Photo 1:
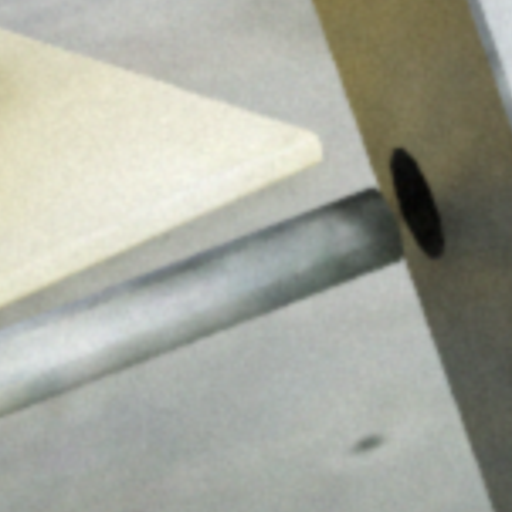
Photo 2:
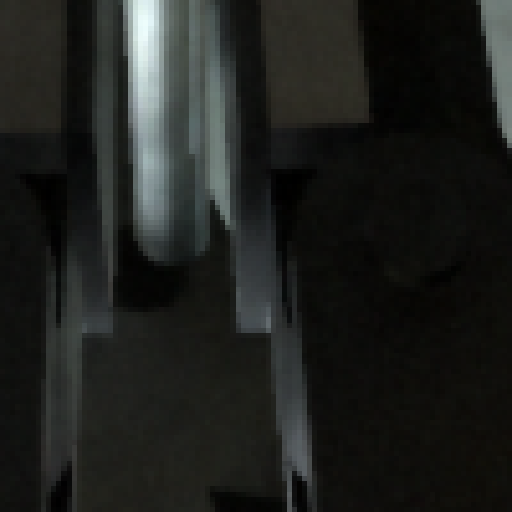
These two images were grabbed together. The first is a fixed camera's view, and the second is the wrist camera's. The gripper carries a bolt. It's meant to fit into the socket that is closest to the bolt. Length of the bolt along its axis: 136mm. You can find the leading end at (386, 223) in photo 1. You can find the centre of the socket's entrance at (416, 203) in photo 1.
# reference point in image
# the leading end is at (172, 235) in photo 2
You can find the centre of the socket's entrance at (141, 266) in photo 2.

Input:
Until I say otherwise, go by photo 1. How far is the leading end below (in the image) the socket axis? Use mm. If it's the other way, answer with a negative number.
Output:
1
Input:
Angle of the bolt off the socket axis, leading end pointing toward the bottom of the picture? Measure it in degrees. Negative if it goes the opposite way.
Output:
-1
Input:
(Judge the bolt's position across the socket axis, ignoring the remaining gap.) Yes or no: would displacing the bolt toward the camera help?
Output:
Yes
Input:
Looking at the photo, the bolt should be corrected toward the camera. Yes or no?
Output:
Yes
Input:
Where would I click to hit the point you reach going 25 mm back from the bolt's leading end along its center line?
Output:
(57, 351)
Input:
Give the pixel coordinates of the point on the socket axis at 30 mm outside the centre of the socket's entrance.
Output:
(13, 353)
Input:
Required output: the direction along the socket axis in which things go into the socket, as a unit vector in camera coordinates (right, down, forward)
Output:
[0.91, -0.34, 0.23]
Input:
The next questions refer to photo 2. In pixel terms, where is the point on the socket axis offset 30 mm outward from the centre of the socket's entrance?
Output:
(126, 9)
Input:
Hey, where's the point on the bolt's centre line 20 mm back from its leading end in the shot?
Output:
(166, 64)
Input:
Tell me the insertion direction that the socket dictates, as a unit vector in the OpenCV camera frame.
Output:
[0.05, 0.75, 0.66]
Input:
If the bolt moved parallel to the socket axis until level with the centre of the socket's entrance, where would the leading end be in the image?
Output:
(173, 248)
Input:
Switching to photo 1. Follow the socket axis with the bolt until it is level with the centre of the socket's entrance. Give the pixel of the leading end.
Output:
(408, 215)
